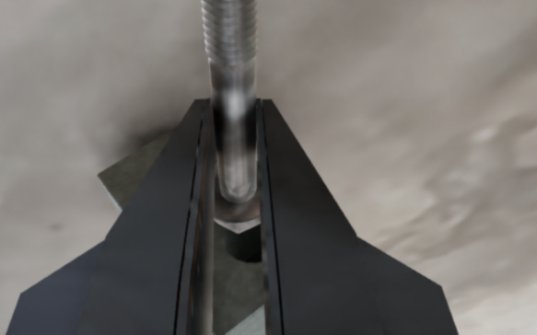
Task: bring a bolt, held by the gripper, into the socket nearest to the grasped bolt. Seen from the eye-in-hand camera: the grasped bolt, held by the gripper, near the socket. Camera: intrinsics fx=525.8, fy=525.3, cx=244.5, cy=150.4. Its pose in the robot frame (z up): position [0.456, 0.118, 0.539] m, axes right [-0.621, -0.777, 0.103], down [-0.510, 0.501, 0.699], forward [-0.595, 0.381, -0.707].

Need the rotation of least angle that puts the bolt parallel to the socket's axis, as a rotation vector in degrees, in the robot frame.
[2, 3, 10]

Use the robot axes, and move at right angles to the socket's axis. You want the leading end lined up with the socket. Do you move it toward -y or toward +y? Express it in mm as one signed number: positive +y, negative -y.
-0.6

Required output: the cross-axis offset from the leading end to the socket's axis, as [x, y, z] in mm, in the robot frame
[-0.3, -0.6, -8.7]

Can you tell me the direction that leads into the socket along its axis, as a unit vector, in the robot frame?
[-0.88, 0.47, 0.00]

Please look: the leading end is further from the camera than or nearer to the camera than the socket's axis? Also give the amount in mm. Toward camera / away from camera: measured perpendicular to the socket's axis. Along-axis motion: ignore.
nearer, 8.5 mm

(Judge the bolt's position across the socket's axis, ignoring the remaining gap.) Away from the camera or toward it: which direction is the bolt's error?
Toward the camera.

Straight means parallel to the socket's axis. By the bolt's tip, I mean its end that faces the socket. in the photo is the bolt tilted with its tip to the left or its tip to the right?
left

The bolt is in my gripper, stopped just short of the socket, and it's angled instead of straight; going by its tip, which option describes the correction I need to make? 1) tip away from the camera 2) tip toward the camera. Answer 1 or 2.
2

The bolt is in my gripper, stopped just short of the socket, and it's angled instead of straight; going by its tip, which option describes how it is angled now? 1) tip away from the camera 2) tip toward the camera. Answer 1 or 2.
1
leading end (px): (239, 209)
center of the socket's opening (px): (256, 232)
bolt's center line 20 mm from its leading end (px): (236, 117)
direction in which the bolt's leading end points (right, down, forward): [0.01, 0.67, 0.75]
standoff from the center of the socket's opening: 18.3 mm
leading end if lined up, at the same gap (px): (237, 168)
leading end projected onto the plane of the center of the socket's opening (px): (258, 272)
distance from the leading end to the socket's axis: 8.7 mm
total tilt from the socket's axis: 10°
